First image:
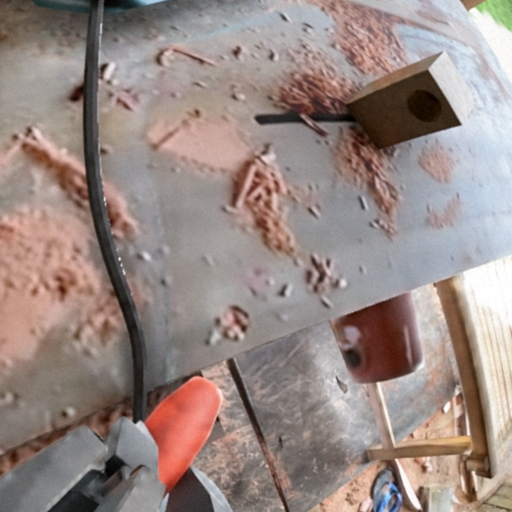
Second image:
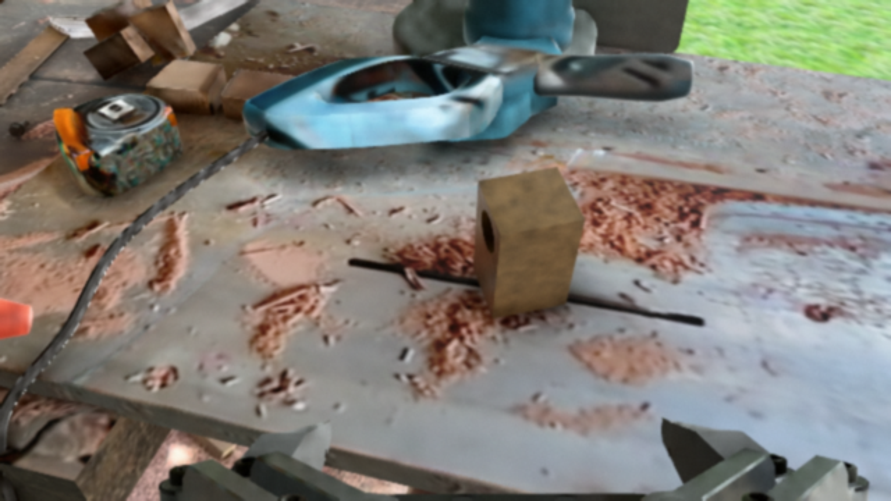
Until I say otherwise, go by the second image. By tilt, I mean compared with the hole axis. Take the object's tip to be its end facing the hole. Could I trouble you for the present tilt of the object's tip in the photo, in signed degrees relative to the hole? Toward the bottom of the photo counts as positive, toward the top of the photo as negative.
+14°

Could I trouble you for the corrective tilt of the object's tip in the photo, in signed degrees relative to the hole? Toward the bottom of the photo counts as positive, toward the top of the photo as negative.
-14°

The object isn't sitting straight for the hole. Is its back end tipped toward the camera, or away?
Toward
